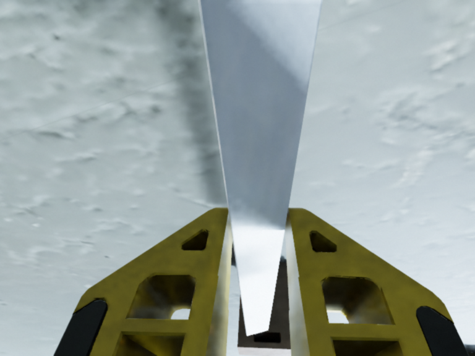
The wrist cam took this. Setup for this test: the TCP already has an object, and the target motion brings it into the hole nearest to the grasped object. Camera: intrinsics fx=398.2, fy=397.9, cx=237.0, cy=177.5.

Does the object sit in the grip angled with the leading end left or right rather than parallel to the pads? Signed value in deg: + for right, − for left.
-1

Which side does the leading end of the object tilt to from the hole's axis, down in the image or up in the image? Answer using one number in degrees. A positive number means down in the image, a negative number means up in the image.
-7

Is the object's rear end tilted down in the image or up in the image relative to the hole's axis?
Down

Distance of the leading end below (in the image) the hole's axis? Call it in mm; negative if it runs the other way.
+6.1

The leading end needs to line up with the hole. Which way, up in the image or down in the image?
Up

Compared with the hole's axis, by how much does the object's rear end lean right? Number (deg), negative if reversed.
+1

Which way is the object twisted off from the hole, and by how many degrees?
Counterclockwise, 17°
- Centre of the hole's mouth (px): (267, 337)
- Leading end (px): (257, 331)
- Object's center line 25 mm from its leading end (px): (257, 324)
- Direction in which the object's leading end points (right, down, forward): [0.04, 0.49, 0.87]

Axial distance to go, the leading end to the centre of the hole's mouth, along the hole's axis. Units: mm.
Can't tell exactly when looking along the axis: about 13 to 45 mm. A side view would settle it.
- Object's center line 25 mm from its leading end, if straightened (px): (256, 319)
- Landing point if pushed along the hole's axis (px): (258, 346)
